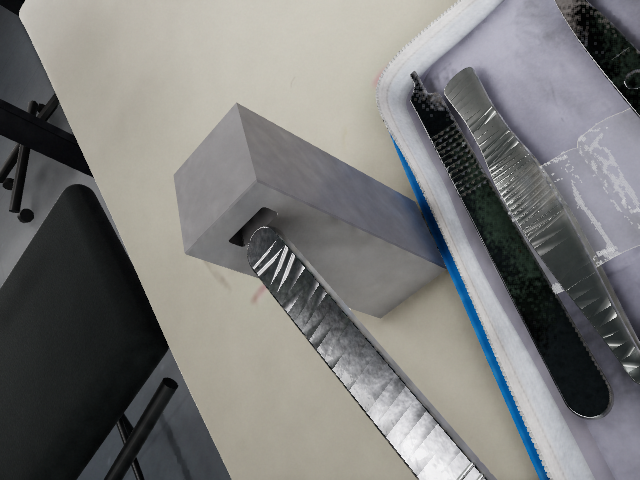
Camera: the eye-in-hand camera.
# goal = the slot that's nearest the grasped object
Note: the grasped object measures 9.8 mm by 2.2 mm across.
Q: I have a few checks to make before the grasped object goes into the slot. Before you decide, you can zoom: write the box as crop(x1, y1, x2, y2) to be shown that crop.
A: crop(170, 140, 400, 370)
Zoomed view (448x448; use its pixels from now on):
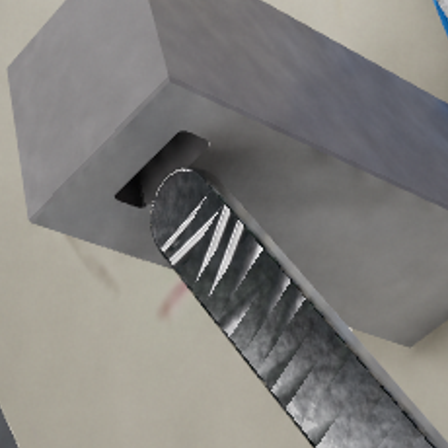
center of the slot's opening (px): (162, 170)
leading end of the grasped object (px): (165, 187)
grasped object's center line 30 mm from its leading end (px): (322, 376)
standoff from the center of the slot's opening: 2 mm
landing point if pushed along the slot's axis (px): (161, 171)

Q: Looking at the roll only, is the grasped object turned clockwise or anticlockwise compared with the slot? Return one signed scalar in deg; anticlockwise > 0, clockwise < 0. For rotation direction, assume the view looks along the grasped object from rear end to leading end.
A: 2

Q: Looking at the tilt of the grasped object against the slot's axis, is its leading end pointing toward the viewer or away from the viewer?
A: away
